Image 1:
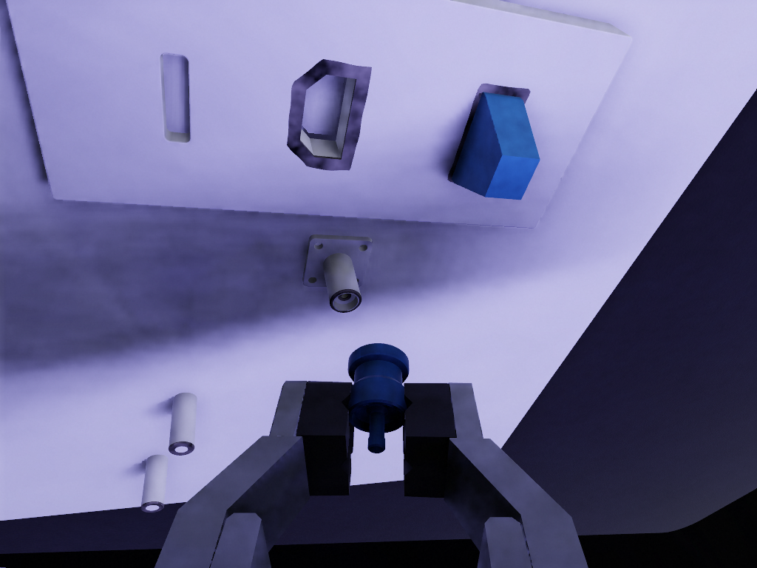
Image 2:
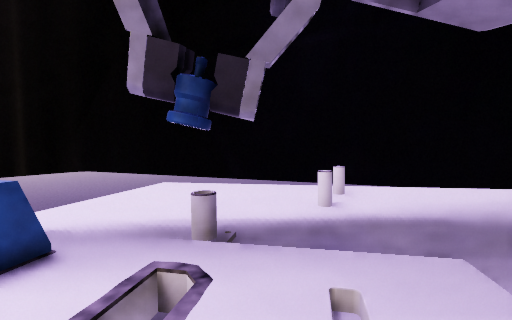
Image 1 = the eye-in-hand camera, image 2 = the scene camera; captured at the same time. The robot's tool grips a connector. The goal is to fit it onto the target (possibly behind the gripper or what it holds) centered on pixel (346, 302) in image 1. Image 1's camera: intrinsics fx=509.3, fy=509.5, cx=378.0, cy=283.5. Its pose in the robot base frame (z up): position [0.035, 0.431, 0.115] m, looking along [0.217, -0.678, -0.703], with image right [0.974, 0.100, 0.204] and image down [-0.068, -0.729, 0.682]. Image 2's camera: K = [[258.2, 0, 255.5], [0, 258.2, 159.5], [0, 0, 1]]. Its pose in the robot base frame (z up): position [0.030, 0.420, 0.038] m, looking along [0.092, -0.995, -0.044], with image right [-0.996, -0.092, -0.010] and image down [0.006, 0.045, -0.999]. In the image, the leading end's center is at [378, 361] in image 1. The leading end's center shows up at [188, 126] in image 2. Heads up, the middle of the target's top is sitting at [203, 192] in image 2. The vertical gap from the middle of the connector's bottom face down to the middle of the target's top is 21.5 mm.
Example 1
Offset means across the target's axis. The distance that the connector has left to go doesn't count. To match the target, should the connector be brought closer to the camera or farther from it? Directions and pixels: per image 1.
Farther
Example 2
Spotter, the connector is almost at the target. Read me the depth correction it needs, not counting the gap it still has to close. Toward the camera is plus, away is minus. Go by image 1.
-1.1 mm
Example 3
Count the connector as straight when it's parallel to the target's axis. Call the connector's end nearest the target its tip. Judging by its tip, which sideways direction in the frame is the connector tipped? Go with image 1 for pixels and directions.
Right
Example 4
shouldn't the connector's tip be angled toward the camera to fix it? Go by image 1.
yes
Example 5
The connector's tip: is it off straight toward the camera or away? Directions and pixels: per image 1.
Away, by 2°.
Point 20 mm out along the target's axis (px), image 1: [359, 363]
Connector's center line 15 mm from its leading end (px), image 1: [377, 419]
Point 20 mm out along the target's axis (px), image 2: [202, 131]
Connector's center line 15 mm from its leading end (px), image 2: [198, 79]
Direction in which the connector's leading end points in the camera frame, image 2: [-0.22, 0.98, 0.05]
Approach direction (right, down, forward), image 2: [0.01, 1.00, 0.04]
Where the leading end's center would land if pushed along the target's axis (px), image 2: [189, 193]
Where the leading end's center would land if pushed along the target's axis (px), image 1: [361, 295]
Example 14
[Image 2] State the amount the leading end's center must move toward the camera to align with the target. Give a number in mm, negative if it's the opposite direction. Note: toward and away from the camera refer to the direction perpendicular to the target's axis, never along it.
-0.7
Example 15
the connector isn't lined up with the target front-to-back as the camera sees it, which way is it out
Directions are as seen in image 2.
forward, toward the camera
